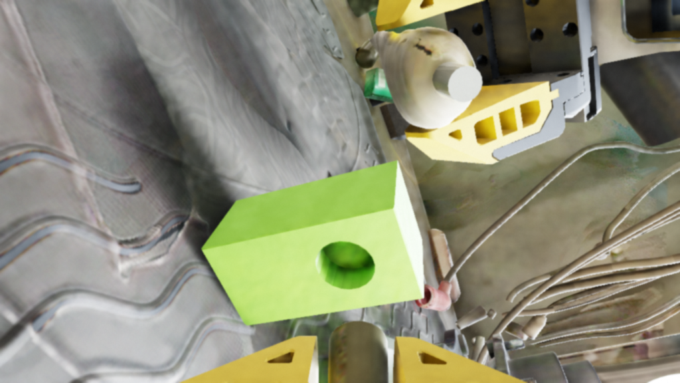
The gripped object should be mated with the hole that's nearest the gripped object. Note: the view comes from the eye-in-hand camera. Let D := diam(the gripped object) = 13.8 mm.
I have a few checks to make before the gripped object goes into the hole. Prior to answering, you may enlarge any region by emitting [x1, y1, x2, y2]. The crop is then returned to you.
[250, 103, 530, 383]
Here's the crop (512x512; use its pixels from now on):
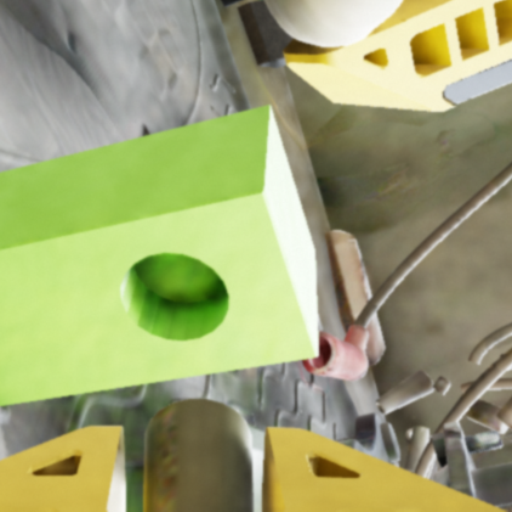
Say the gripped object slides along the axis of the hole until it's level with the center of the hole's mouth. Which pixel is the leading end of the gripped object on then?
(220,276)
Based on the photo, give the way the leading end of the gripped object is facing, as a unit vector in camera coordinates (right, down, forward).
[0.03, -0.44, 0.89]
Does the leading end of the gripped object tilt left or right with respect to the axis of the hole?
left
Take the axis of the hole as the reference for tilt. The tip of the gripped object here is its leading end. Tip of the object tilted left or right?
Left
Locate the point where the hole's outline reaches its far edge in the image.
(167,339)
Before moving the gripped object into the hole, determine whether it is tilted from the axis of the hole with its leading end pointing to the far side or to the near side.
far side
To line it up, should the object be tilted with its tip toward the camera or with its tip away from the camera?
Tilt it 3° with its tip toward the camera.
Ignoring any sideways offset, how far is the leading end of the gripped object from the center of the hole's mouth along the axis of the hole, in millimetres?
34.5 mm
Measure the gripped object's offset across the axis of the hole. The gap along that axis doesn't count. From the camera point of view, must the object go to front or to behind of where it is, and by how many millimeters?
To behind, 6.4 mm
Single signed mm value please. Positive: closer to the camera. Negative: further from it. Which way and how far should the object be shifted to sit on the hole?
-6.4
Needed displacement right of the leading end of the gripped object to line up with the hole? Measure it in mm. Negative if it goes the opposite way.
-7.1
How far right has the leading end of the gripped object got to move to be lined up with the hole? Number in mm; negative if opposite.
-7.1
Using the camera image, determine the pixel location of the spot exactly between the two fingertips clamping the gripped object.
(194,451)
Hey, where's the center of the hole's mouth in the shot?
(174,298)
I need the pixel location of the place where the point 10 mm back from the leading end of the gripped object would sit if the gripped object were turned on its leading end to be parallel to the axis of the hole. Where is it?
(188,502)
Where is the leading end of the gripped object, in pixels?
(197,436)
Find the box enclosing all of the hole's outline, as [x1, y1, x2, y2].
[120, 253, 228, 340]
